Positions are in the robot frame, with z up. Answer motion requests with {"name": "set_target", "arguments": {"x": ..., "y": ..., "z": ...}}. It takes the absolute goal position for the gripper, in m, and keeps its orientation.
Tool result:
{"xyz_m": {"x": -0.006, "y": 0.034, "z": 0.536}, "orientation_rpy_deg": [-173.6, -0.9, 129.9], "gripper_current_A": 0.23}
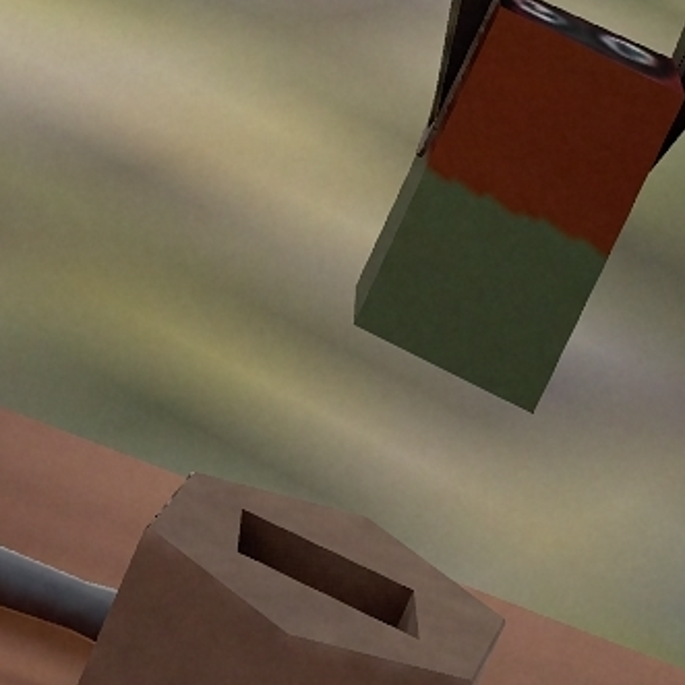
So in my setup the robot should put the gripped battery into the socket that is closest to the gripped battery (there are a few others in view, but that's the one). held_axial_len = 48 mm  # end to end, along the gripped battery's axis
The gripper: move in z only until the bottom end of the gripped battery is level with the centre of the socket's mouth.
{"name": "set_target", "arguments": {"x": -0.006, "y": 0.034, "z": 0.501}}

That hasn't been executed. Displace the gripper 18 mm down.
{"name": "set_target", "arguments": {"x": -0.006, "y": 0.034, "z": 0.518}}

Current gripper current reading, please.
0.23 A
